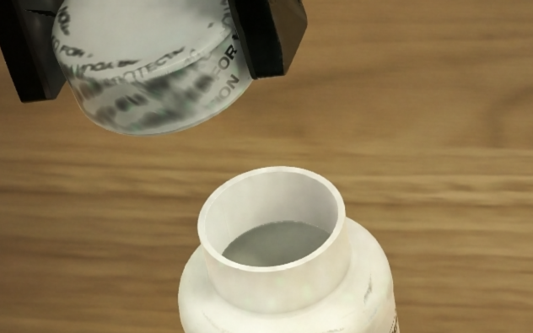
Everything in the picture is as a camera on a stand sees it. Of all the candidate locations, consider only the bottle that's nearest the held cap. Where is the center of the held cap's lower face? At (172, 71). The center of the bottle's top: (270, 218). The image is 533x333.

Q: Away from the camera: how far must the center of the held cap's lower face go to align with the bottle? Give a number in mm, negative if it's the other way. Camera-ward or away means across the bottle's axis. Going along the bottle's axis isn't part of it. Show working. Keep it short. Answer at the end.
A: Leading end at (172, 71), bottle at (270, 218)
Gap along the axis ≈ 47.0 mm
Pushed straight on, it lands at (207, 237)
Its miss has a component of 6.7 px toward the camera
Scale that way ≈ 3.35 px/mm
Offset = 6.7 / 3.35 = 2.0 mm
Answer: +2.0
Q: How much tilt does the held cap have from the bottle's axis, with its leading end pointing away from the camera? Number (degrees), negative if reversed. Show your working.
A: If it were straight, the held cap would be seen about 49° from end-on
It's seen about 52° from end-on
Its rear end leans 52 - 49 = 3° away from the camera, so its leading end points toward the camera
Answer: -3
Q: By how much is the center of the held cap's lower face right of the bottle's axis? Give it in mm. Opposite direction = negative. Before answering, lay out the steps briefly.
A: Leading end at (172, 71), bottle at (270, 218)
Gap along the axis ≈ 47.0 mm
Pushed straight on, it lands at (207, 237)
Its miss has a component of 66.0 px left
Scale that way ≈ 4.79 px/mm
Offset = 66.0 / 4.79 = 13.8 mm
Answer: -13.8
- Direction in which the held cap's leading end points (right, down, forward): [0.26, 0.69, 0.68]
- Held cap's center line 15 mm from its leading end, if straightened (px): (160, 15)
